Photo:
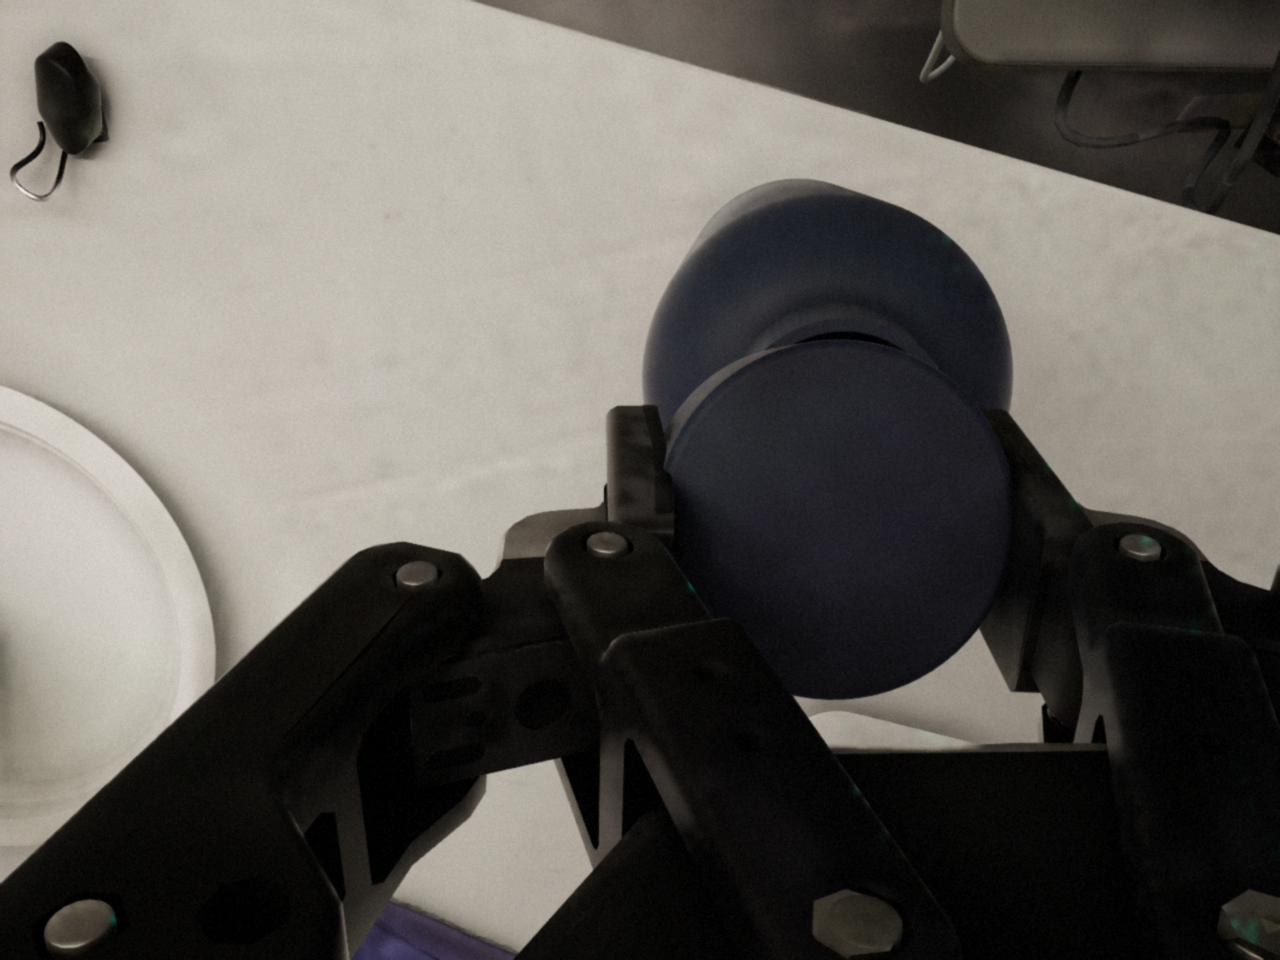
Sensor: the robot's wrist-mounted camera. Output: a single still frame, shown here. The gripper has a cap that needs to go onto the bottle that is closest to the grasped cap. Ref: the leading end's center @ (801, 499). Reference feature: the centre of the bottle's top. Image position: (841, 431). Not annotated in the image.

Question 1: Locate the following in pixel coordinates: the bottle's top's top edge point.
(846, 317)
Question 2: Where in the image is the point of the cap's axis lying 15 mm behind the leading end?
(819, 511)
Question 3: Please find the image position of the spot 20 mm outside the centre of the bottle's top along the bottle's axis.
(851, 460)
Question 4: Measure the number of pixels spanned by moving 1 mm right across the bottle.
6.3
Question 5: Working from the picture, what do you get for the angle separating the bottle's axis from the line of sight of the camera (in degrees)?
13
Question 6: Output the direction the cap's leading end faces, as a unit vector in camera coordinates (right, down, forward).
[-0.03, -0.08, 1.00]
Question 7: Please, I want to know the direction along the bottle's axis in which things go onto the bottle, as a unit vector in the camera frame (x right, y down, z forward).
[0.08, -0.25, 0.97]
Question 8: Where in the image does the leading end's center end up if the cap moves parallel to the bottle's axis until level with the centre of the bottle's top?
(793, 448)
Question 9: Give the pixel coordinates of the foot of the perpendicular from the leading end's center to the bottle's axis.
(858, 480)
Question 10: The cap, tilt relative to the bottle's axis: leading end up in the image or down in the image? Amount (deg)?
10 deg down
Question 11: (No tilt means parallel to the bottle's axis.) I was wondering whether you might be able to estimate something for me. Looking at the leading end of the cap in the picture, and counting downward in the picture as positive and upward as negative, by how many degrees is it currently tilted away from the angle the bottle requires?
+10°
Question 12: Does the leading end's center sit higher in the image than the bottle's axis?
No
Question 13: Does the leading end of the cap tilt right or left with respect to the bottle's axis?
Left
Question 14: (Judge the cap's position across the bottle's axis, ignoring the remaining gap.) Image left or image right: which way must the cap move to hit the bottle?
Image right
